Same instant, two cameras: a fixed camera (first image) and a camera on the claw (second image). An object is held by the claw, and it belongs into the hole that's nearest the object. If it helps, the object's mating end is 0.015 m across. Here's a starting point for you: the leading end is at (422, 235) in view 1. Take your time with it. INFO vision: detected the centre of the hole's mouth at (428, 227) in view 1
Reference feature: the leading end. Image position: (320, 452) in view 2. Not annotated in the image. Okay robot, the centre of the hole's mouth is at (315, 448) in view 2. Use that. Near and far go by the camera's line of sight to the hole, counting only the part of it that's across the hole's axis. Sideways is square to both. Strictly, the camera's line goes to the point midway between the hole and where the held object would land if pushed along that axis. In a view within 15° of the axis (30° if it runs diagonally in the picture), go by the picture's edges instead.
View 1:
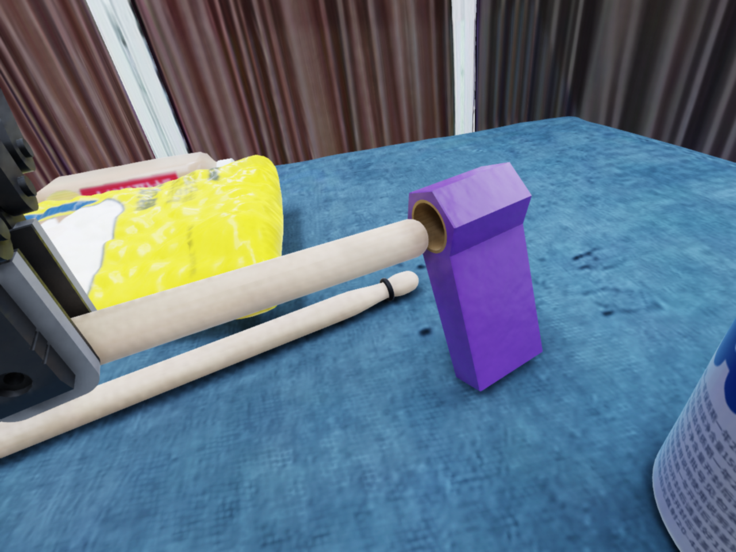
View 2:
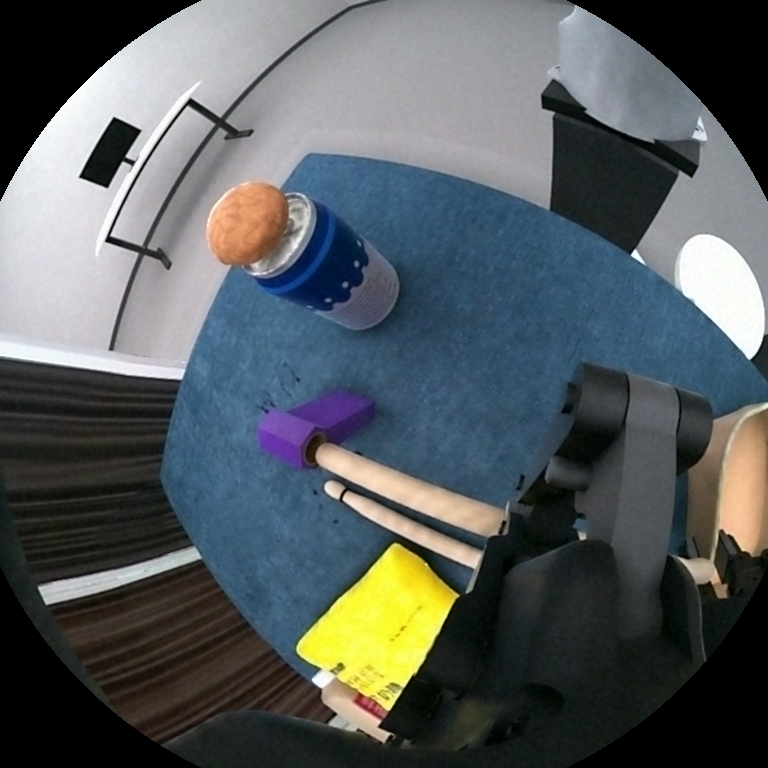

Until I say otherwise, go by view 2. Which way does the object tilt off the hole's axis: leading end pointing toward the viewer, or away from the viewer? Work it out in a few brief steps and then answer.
If it were straight, the object would be seen about 57° from end-on
It's seen about 52° from end-on
Its rear end leans 57 - 52 = 5° toward the viewer, so its leading end points away from the viewer
=> away
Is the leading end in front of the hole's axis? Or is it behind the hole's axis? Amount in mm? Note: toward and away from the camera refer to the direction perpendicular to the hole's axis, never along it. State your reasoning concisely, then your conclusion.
View 2: leading end at (320, 452), hole at (315, 448)
View 1: leading end at (422, 235), hole at (428, 227)
Let g be the gap along the axis, d the offset away from view 2's camera, and s the offset downward in view 2
s ≈ 0.6 mm
In view 2 it looks 3.7 mm out along the axis: 0.83 g + 0.56 d = 3.7
In view 1 it looks 2.0 mm across the axis (down is positive): 0.59 d - 0.81 s = 2.0
Solving: g = 1.6 mm, d = 4.2 mm
=> 4.2 mm behind
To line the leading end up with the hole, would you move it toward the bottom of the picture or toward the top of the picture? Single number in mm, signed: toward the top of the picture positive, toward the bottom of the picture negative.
0.6
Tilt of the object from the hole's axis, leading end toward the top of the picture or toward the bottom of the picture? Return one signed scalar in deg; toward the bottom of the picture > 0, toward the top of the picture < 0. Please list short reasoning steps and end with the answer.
Leading end at (320, 452)
50 mm back along its center line: (390, 484)
If it were straight, that would be at (394, 481)
The difference has a component of 3.4 px toward the bottom of the picture
At about 1.87 px/mm, that's 3.4 / 1.87 = 1.8 mm
Its rear end leans asin(1.8 / 50) = 2° that way, so its leading end points toward the top of the picture
=> -2
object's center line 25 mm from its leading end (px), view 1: (366, 252)
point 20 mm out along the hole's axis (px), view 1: (384, 245)
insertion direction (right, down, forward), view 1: [0.86, -0.38, 0.35]
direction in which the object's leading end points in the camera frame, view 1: [0.87, -0.30, 0.40]
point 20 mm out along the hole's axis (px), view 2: (342, 460)
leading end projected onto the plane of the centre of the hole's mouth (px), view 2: (318, 451)
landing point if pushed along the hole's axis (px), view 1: (425, 233)
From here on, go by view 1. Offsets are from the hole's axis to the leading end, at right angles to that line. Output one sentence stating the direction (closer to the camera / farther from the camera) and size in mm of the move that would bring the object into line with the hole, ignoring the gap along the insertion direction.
Move it 3.7 mm closer to the camera.
